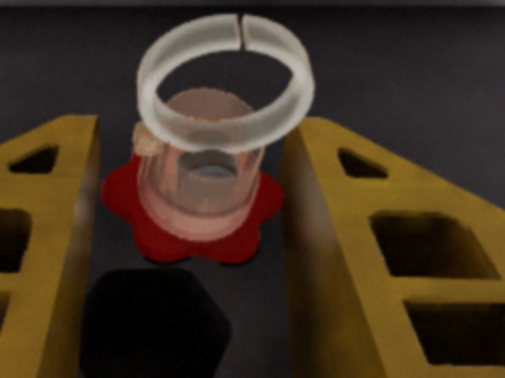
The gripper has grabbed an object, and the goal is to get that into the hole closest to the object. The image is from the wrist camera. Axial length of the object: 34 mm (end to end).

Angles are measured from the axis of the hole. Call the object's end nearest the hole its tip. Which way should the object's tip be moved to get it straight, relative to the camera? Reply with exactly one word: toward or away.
away
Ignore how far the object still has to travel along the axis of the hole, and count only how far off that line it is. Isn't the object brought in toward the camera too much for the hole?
No
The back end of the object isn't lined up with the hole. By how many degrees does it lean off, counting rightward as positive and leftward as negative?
+4°
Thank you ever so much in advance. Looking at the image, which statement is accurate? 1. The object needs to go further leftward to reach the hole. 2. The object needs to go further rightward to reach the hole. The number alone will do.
1
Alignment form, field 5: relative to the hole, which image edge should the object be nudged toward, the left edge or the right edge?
Left edge
